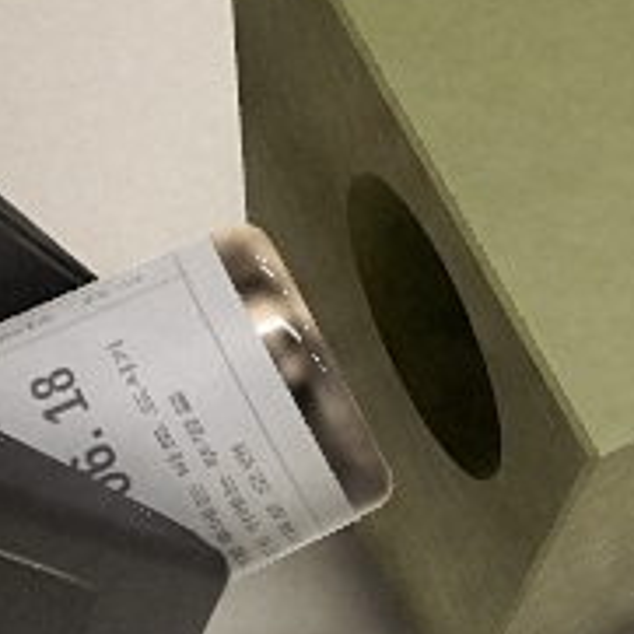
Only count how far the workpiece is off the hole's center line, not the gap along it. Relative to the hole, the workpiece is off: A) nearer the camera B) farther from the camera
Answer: B
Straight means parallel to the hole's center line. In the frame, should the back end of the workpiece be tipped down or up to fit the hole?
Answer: up
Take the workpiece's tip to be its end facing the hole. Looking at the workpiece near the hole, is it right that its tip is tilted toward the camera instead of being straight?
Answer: Yes
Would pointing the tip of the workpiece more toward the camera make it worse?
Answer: Yes
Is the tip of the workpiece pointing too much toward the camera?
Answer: Yes
